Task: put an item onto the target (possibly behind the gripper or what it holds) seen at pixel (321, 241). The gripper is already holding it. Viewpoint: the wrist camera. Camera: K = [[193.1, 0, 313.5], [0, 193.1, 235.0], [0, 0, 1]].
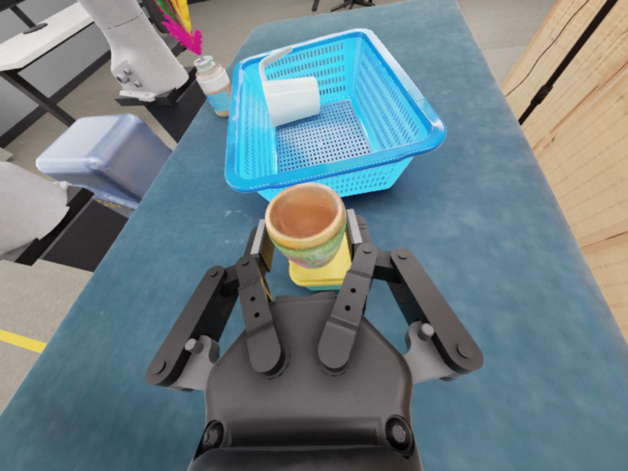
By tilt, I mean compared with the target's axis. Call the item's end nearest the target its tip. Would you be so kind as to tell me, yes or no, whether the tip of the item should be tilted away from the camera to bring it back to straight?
Yes

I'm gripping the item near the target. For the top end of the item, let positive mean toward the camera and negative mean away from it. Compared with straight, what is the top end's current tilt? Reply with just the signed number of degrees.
-8

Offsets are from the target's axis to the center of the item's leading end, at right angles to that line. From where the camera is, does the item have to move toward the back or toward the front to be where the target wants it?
back

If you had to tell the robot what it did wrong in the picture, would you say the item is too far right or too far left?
I'd say it's too far left.
